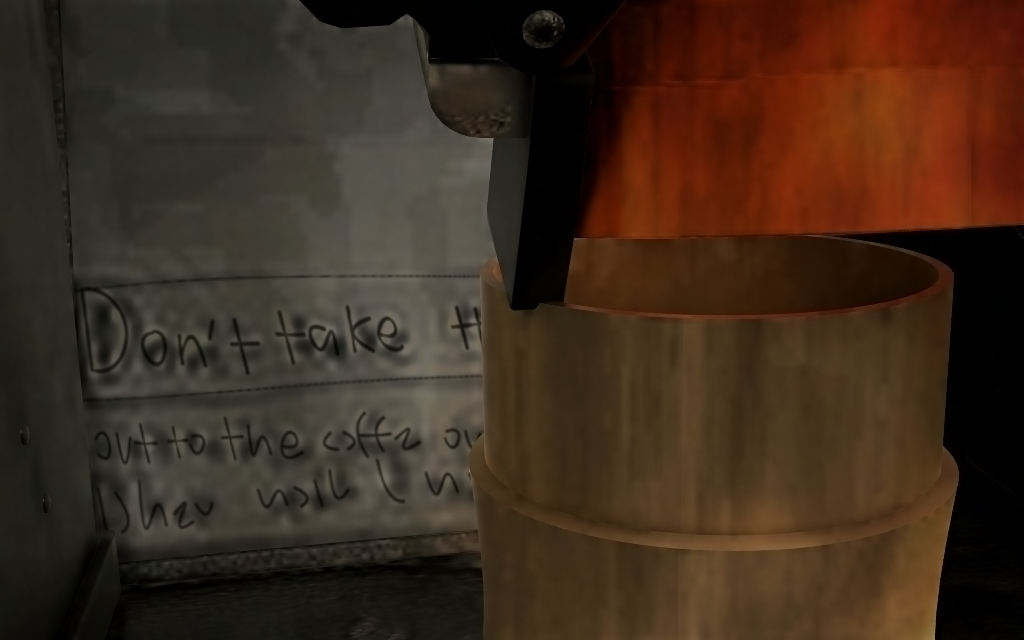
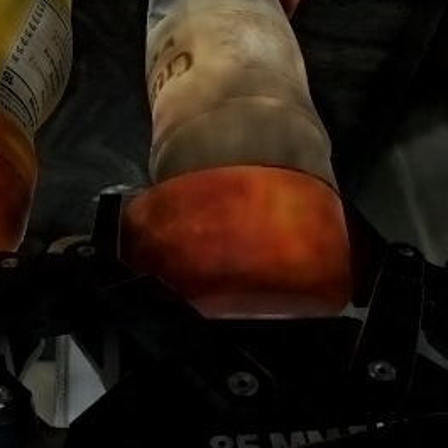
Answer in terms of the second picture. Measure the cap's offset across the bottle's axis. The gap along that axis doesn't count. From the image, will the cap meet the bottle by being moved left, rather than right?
No

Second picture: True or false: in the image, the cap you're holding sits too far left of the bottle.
True

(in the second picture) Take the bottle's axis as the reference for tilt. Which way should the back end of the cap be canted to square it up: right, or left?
It should be canted right.

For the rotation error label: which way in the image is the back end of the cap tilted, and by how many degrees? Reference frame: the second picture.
Left, 2.0°

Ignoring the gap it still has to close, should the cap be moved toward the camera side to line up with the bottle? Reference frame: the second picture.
No

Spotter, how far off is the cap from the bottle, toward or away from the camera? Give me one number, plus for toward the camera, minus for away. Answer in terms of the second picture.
+13.3 mm

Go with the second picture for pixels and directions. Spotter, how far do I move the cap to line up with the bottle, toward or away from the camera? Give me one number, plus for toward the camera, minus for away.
-13.3 mm

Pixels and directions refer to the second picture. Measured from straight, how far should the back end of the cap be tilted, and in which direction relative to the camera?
7.3°, toward the camera
